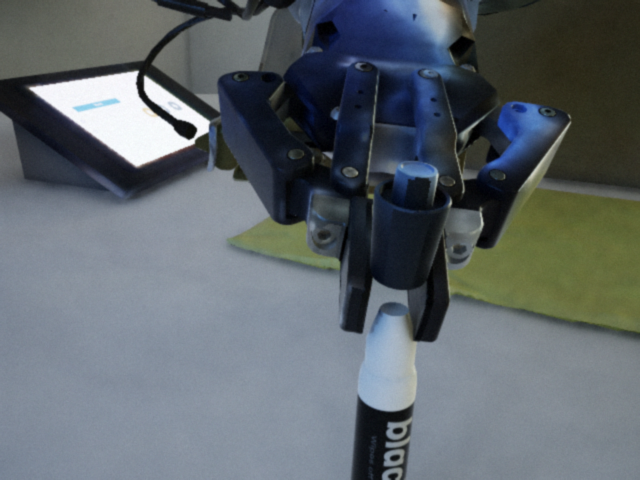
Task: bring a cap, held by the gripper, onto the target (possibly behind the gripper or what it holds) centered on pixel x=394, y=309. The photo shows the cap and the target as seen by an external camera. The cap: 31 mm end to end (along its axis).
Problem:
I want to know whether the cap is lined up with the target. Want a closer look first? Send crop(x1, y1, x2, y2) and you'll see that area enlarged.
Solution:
crop(270, 140, 500, 370)
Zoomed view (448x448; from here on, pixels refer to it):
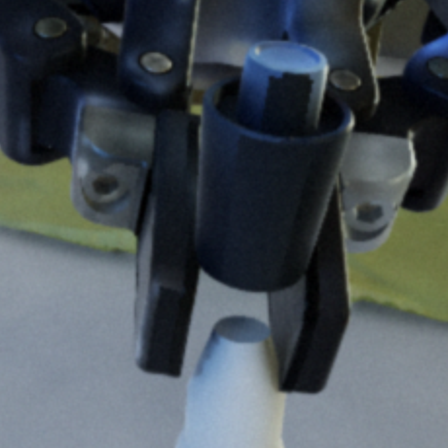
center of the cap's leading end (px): (249, 260)
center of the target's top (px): (242, 329)
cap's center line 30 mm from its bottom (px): (287, 59)
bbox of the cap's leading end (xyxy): [193, 229, 306, 294]
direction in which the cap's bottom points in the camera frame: [-0.08, 0.85, 0.51]
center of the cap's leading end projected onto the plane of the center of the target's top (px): (242, 339)
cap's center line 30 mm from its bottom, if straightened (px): (270, 46)
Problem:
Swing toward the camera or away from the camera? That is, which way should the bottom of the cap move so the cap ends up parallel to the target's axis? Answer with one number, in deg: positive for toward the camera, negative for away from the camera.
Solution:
8
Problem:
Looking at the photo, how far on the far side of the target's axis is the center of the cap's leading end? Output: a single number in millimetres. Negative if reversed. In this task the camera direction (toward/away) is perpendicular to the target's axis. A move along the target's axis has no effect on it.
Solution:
-3.0
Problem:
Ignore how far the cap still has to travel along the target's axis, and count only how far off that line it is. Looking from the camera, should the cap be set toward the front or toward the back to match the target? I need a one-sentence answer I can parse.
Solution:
It should be set toward the back.
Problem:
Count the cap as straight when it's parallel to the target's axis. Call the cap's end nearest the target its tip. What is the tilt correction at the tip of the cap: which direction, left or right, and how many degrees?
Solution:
Right, 4°
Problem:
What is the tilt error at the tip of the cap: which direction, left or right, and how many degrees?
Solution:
Left, 4°
